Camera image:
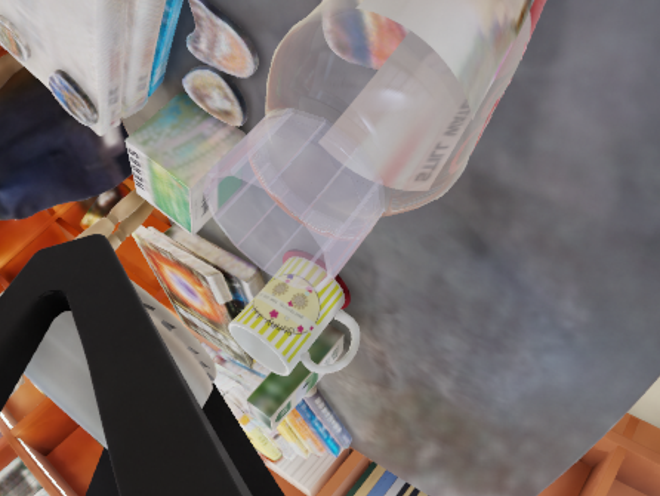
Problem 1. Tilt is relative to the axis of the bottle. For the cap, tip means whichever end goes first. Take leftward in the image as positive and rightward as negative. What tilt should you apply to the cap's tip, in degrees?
-3°

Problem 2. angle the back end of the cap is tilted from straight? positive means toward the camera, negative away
+4°

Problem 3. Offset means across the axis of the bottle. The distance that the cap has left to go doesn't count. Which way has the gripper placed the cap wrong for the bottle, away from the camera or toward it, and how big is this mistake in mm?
Away from the camera, 2.3 mm.

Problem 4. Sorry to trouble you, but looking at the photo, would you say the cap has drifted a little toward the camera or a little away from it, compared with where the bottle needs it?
away

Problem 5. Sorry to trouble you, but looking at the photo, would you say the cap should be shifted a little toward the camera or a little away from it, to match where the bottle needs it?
toward

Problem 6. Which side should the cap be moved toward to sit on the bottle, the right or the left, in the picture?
right
